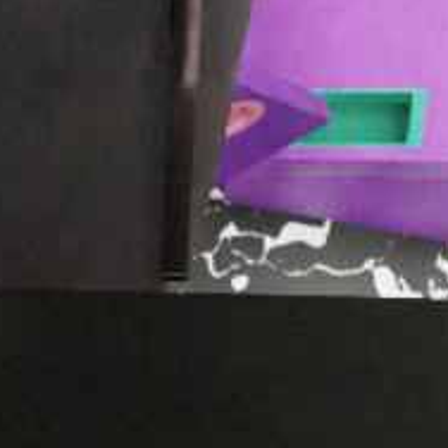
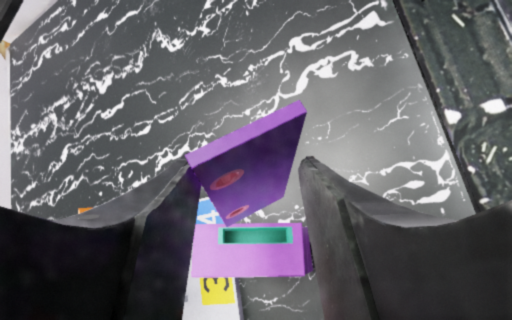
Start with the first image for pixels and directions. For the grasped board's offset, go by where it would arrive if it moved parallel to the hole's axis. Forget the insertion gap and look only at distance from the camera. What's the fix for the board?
Move it away from the camera.
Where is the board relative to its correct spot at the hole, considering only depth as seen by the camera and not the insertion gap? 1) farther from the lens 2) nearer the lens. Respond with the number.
2
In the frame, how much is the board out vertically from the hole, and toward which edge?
14.3 mm, toward the bottom edge
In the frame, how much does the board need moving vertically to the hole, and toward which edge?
14.3 mm, toward the top edge
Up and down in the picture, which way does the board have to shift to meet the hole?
Up
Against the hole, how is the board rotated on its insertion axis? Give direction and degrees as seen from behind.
Anticlockwise 27.6°
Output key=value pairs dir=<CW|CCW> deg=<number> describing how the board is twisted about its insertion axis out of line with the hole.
dir=CCW deg=27.6
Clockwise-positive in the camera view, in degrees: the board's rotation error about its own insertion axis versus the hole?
-27.6°
